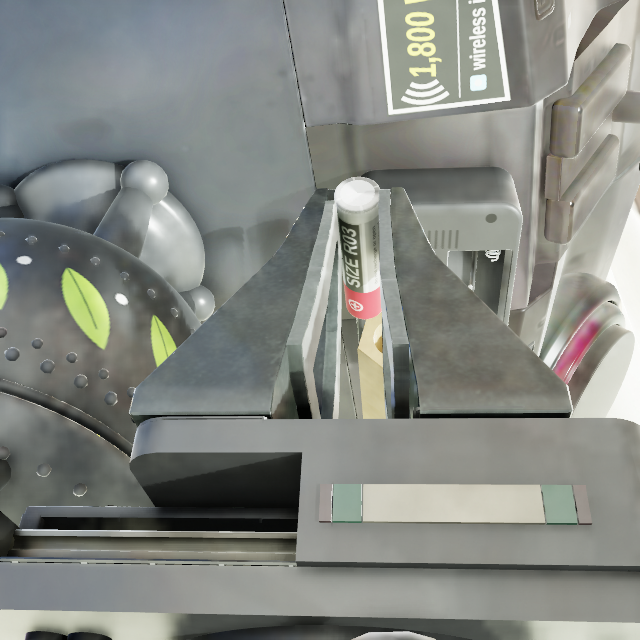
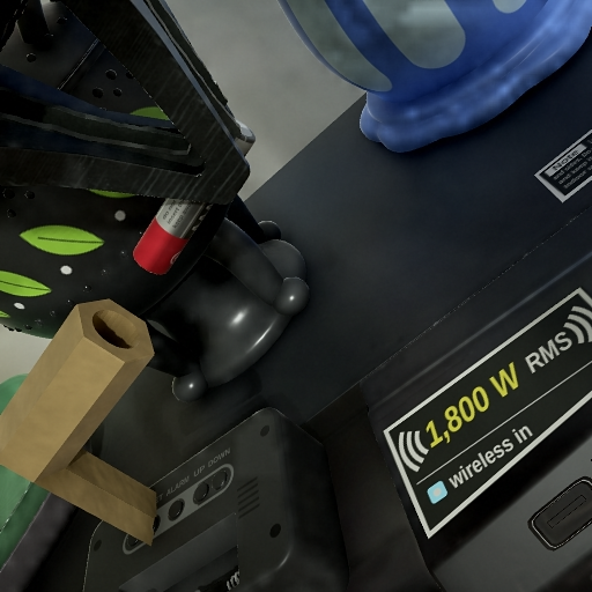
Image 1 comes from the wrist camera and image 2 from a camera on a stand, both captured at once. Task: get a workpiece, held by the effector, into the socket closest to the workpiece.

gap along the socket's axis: 16.3 mm
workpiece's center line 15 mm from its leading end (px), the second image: (176, 222)
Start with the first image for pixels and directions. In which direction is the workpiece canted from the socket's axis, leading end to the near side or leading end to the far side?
far side
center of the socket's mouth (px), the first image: (397, 337)
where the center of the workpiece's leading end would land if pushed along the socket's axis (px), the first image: (367, 340)
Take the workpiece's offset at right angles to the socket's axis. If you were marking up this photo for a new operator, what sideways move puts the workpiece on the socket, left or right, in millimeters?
Right, 8.5 mm
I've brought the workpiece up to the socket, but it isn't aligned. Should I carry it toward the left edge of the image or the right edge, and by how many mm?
The right edge, 8.5 mm
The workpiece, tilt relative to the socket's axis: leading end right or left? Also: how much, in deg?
0°
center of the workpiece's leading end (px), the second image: (147, 265)
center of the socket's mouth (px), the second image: (116, 329)
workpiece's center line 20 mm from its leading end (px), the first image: (362, 261)
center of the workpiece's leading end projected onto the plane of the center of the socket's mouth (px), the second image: (116, 308)
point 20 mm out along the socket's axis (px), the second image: (156, 274)
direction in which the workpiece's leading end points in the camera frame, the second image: [-0.57, 0.71, 0.41]
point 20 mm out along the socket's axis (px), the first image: (397, 295)
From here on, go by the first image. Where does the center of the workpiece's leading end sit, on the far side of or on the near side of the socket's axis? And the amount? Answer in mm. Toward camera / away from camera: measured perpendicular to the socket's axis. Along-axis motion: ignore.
0.7 mm to the near side
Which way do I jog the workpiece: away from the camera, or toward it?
away
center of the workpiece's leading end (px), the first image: (365, 306)
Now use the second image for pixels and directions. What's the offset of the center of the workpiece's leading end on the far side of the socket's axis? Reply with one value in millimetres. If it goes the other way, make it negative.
8.0
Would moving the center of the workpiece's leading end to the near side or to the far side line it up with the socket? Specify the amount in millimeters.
8.0 mm to the near side
